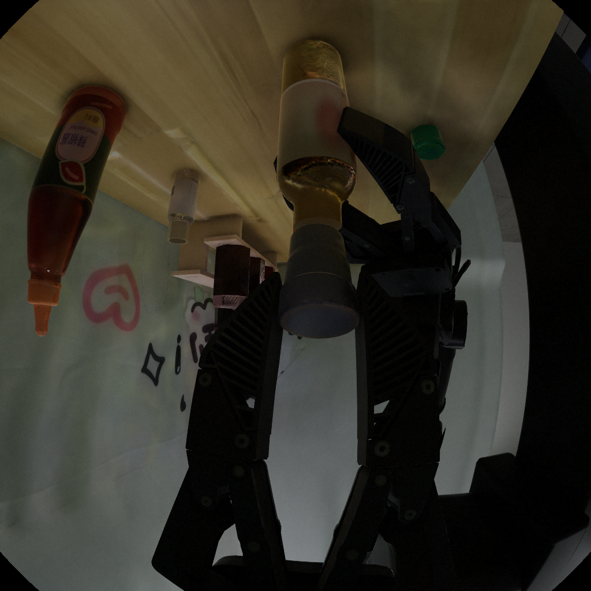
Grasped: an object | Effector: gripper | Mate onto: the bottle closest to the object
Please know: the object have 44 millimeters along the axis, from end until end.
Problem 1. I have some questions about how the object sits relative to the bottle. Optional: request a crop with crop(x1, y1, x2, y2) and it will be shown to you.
crop(240, 210, 410, 380)
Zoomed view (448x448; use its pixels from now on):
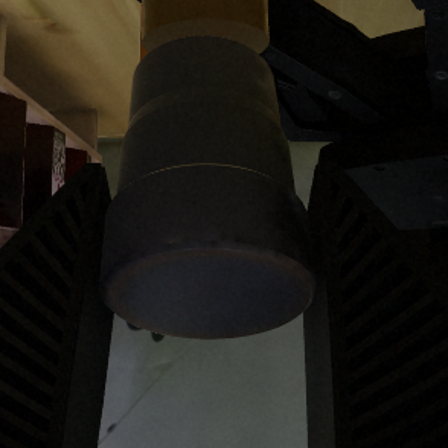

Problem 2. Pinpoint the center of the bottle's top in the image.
(205, 43)

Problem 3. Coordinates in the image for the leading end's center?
(203, 85)

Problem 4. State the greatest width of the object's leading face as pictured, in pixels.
142

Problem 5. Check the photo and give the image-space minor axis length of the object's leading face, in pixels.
97

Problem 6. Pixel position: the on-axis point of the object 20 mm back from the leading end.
(204, 171)

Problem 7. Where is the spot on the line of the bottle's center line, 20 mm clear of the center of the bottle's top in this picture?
(206, 141)

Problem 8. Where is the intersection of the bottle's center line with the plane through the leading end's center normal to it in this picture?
(206, 92)

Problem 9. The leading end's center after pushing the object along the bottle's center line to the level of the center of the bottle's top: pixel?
(202, 34)

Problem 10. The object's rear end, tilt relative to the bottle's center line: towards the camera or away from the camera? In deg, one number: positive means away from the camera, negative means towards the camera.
-25

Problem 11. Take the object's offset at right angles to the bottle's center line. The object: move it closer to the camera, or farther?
Farther
